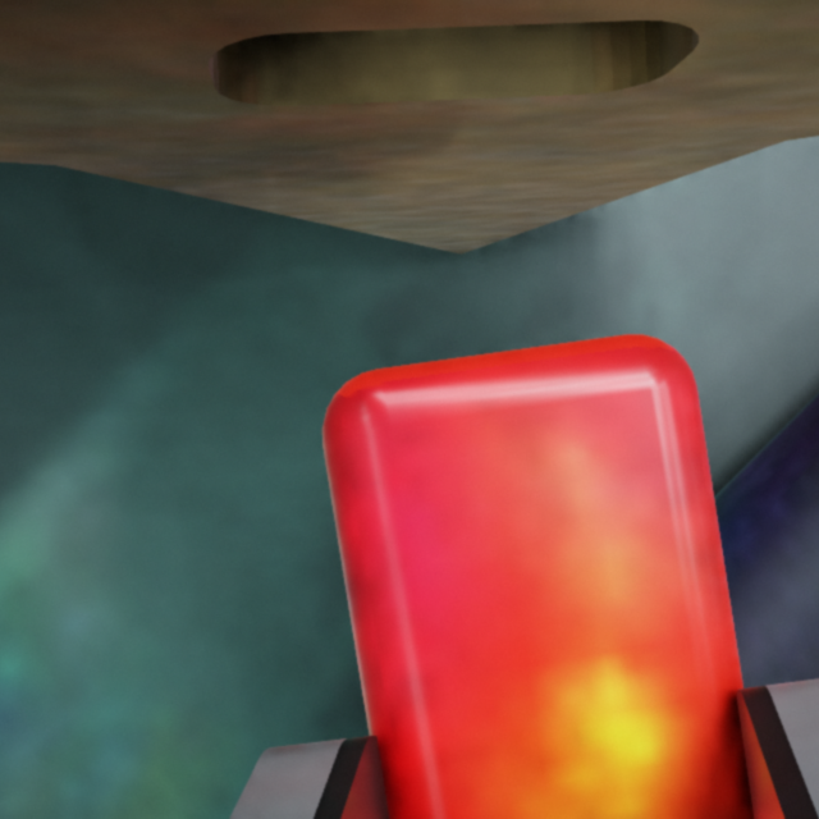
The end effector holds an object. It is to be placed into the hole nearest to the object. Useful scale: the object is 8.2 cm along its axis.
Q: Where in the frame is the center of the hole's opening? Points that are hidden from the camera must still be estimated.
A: [449, 67]

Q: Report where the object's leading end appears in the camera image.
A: [495, 351]

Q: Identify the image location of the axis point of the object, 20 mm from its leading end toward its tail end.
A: [543, 651]

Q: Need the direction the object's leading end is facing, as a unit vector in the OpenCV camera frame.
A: [-0.16, -0.99, -0.02]

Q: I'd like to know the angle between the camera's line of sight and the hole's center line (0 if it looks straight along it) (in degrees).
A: 74 degrees

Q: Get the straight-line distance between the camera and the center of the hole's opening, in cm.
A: 7.3 cm

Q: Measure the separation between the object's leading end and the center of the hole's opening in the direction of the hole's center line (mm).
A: 18 mm

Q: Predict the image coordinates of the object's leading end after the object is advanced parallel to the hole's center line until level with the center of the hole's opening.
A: [481, 80]

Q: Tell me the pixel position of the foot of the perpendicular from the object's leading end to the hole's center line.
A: [464, 351]

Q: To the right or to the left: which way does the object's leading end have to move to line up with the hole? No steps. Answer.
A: left

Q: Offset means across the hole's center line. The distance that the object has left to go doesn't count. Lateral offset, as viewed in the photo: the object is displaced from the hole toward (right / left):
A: Right

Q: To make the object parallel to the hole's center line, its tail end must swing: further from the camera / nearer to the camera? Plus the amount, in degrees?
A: further, 1 degree

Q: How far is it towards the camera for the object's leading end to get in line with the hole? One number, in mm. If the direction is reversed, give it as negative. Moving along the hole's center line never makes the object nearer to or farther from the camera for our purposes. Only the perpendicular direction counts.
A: 3

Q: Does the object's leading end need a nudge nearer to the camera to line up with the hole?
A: yes

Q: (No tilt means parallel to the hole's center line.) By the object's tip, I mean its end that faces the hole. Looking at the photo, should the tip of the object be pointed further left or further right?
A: It should be pointed further right.

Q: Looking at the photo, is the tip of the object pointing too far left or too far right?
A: It's pointing too far left.

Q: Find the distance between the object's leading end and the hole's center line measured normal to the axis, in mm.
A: 4 mm
